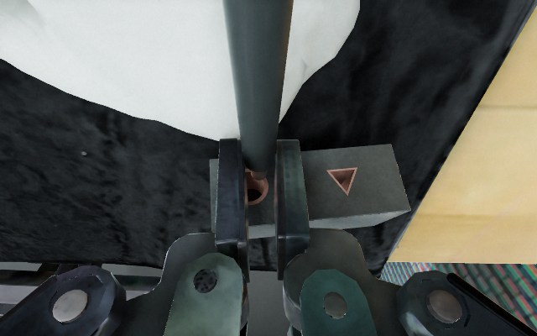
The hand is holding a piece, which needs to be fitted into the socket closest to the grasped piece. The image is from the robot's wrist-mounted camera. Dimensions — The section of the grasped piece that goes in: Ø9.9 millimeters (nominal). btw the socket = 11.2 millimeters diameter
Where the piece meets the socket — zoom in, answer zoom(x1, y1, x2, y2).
zoom(180, 100, 300, 220)
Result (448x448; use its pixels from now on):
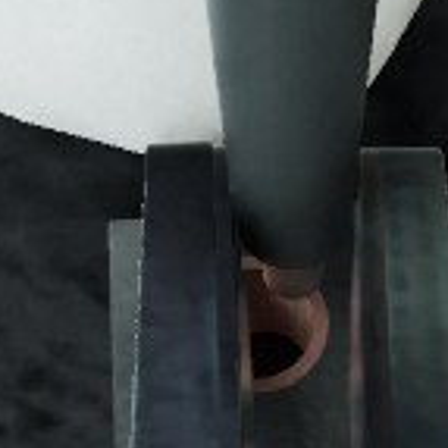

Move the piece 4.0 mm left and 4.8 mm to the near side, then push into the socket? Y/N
Yes. It's already straight, so go ahead.

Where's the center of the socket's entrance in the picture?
[256, 322]

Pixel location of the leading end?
[293, 271]

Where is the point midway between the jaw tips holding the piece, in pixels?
[309, 219]

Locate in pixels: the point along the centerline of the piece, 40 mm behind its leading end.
[292, 33]

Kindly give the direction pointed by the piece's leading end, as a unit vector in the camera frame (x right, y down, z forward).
[-0.03, 0.38, 0.92]

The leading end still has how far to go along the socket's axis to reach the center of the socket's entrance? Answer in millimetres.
0.6 mm

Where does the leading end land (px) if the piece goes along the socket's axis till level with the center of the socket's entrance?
[293, 273]
